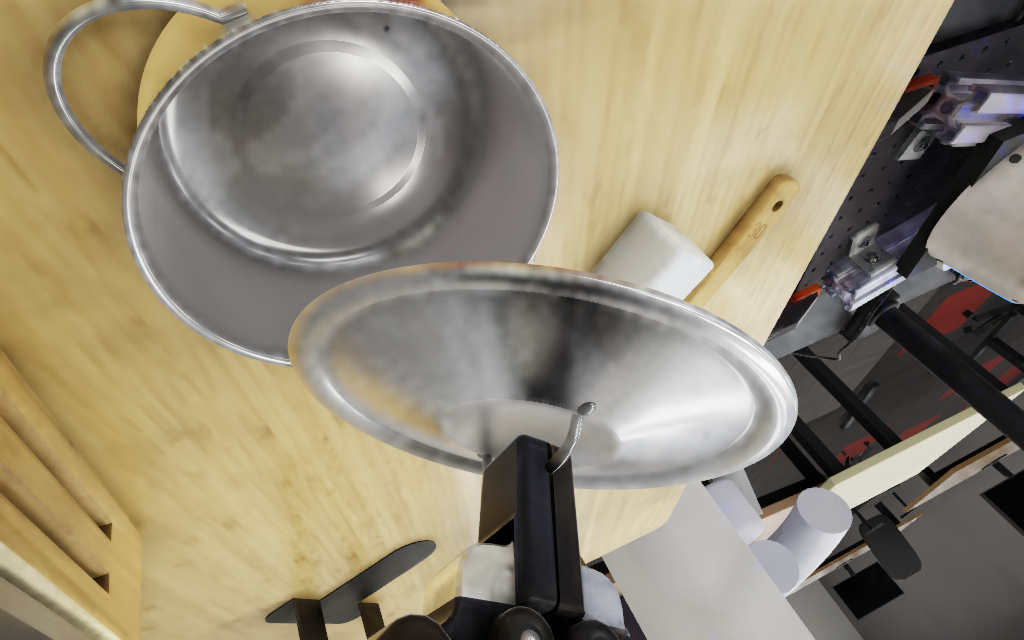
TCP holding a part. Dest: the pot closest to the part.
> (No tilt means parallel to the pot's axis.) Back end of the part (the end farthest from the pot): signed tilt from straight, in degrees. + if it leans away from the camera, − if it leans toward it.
2.4°
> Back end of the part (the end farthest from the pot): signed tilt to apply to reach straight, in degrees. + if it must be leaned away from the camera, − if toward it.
-2.4°
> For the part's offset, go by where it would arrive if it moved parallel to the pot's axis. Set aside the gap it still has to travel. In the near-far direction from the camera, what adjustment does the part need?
Move it nearer the camera.
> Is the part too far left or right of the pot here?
right
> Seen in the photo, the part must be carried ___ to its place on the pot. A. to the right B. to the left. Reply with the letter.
B
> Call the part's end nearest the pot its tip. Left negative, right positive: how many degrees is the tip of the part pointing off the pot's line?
33.7°
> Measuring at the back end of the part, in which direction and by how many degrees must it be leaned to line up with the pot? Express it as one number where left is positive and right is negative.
-33.7°
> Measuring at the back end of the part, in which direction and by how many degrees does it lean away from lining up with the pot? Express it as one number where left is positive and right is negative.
+33.7°
